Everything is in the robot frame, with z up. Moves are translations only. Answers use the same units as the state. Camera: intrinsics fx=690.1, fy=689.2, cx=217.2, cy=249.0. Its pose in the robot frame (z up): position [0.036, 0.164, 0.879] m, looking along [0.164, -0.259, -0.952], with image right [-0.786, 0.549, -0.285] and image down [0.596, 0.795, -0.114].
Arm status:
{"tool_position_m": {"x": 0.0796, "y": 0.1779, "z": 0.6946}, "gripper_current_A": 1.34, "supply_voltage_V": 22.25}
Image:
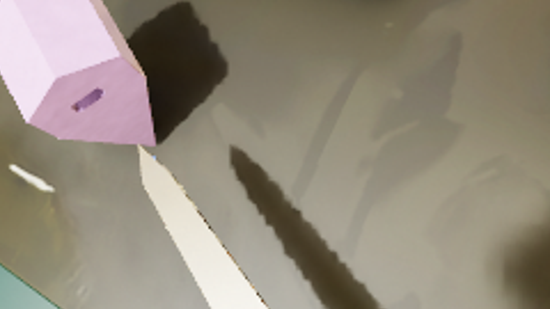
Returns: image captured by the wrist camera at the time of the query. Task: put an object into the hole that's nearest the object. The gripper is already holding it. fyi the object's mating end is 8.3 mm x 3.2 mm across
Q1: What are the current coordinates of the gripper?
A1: {"x": 0.0796, "y": 0.1779, "z": 0.6946}
